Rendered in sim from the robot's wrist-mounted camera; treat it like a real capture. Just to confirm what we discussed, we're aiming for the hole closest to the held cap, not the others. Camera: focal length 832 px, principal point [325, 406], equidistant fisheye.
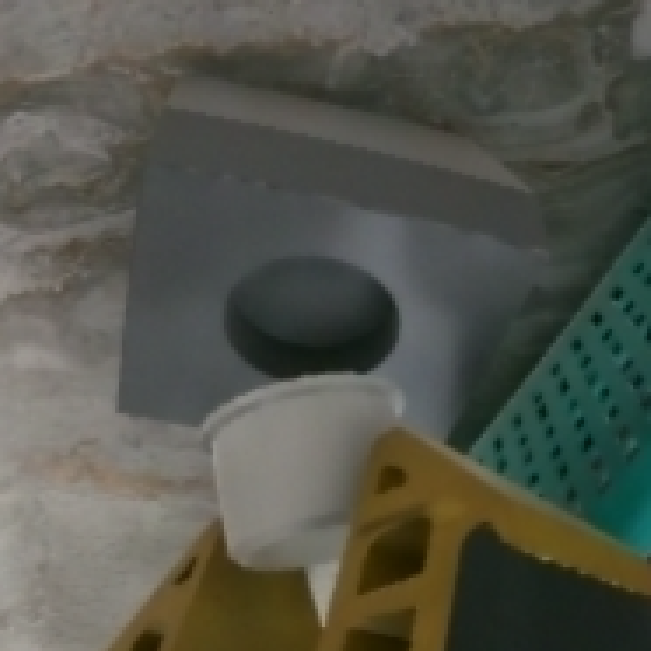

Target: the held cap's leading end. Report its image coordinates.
[301, 418]
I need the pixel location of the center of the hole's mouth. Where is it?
[311, 325]
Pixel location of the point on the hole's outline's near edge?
[317, 255]
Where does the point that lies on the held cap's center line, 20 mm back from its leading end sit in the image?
[327, 540]
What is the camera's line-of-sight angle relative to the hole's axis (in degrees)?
43 degrees
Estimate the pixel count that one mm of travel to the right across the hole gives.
4.9
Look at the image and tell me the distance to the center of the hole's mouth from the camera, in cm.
17.0 cm
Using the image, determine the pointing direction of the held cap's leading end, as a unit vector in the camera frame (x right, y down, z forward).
[-0.20, -0.91, 0.36]
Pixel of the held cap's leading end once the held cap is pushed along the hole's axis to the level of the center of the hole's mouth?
[314, 262]
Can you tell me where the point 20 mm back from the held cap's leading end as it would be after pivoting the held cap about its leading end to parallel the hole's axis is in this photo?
[293, 525]
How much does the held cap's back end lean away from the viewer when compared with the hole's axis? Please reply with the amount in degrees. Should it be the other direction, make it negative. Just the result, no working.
19
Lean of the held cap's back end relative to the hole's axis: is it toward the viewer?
No
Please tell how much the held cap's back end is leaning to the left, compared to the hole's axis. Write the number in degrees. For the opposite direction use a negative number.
-15
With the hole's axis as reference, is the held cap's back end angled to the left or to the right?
Right
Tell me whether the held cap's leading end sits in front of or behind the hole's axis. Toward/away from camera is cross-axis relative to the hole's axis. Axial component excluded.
In front
